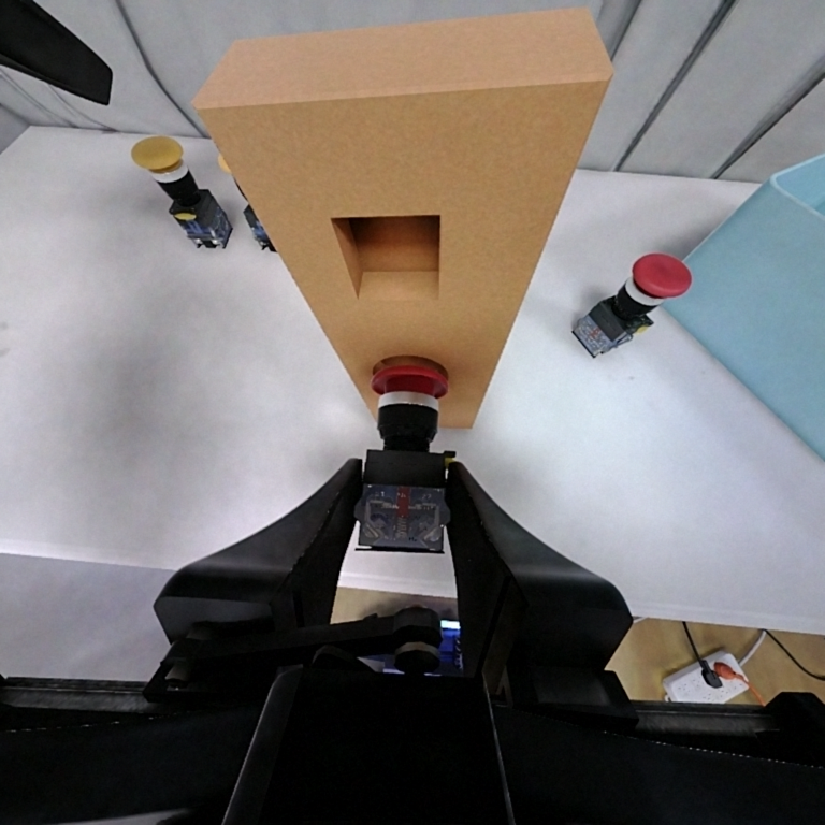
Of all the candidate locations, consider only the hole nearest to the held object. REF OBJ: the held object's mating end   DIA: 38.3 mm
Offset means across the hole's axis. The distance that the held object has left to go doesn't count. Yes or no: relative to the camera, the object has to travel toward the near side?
No
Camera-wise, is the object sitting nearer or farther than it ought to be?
nearer
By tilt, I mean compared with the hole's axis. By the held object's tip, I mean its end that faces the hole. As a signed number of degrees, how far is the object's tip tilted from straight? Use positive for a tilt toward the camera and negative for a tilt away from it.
+5.4°
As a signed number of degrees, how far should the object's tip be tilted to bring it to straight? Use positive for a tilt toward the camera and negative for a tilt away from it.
-5.4°
